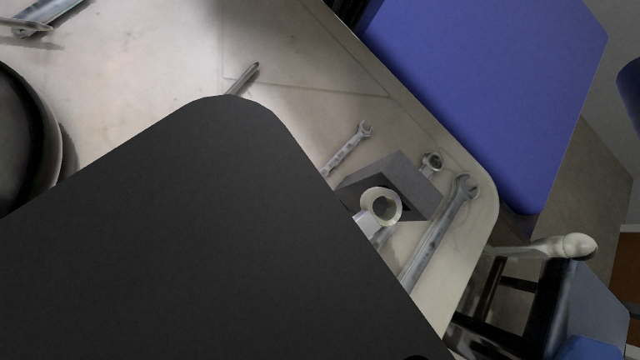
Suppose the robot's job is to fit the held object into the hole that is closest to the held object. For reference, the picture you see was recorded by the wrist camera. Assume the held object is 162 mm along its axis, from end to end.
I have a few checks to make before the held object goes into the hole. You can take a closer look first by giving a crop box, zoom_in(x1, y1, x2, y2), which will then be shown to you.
zoom_in(330, 130, 460, 260)
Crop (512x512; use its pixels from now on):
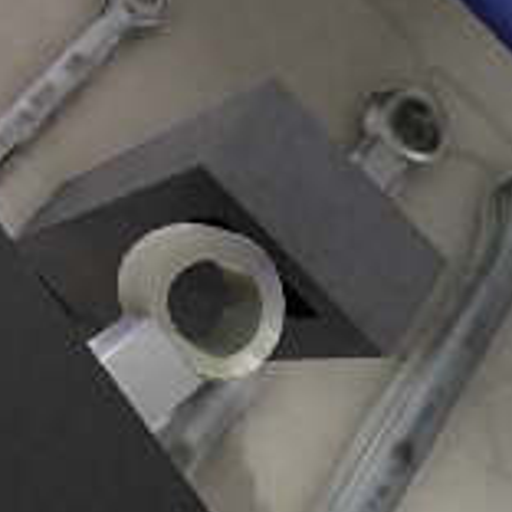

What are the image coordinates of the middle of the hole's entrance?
(251, 268)

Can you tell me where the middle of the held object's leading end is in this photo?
(258, 254)

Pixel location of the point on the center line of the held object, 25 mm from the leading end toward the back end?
(133, 357)

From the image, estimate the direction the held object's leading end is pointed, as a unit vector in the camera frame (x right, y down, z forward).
[0.79, -0.58, 0.19]

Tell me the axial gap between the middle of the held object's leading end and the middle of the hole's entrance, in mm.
6.6 mm

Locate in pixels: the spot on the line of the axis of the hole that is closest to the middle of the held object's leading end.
(230, 296)

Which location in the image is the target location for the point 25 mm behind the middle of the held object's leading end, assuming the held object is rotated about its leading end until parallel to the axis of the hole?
(166, 380)

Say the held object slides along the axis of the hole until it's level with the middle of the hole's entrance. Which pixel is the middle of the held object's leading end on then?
(281, 224)

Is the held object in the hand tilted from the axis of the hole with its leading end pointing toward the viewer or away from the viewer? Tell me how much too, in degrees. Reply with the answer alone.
Toward, 5.9°

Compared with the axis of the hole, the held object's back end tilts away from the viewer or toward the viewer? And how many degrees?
Away, 5.9°

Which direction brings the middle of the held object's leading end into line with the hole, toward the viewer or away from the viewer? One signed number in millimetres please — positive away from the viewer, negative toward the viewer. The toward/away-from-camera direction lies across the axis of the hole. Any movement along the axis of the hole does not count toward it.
16.7

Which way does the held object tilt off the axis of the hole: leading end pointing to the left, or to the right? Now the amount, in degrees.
Right, 12.7°
